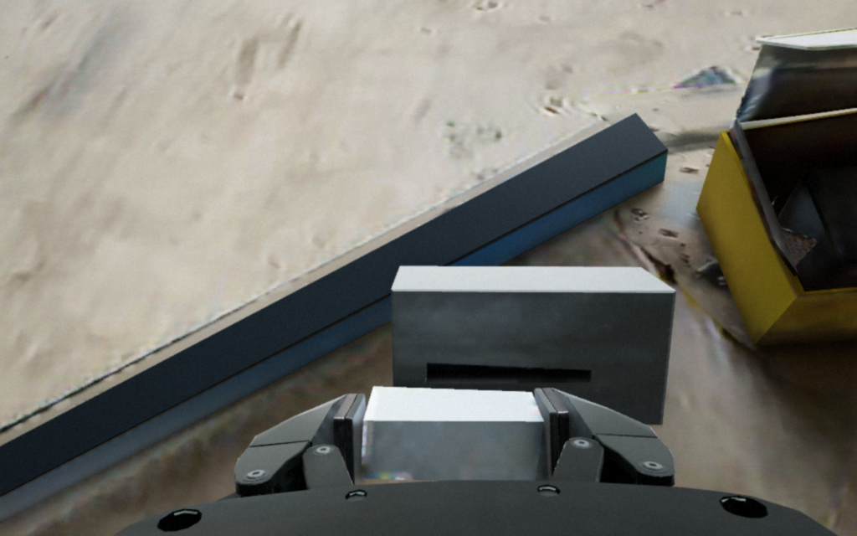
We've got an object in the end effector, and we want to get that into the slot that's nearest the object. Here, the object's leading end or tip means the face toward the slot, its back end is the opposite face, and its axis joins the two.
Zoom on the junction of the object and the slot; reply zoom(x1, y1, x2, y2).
zoom(170, 16, 690, 536)
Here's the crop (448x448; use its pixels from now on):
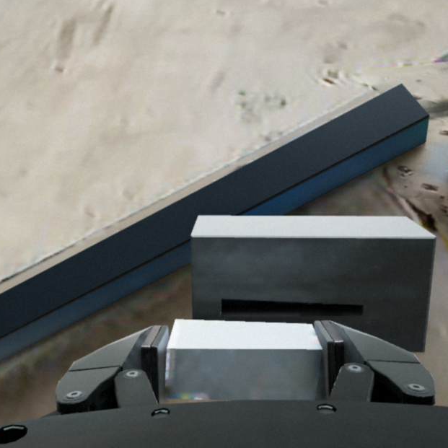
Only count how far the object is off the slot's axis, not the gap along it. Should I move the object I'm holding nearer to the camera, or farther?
I should move it farther.
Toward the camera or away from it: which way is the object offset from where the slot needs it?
Toward
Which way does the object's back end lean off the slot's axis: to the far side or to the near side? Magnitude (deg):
0 degrees
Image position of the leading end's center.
(243, 322)
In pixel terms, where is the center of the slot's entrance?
(291, 307)
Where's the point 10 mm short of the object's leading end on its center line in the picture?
(243, 336)
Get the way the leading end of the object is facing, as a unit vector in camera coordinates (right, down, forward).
[0.05, -0.23, 0.97]
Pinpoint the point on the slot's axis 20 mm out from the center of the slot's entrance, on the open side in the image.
(297, 332)
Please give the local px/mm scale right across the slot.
2.7
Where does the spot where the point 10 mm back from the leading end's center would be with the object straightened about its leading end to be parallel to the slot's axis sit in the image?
(243, 336)
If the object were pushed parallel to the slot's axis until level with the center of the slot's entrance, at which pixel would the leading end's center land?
(242, 305)
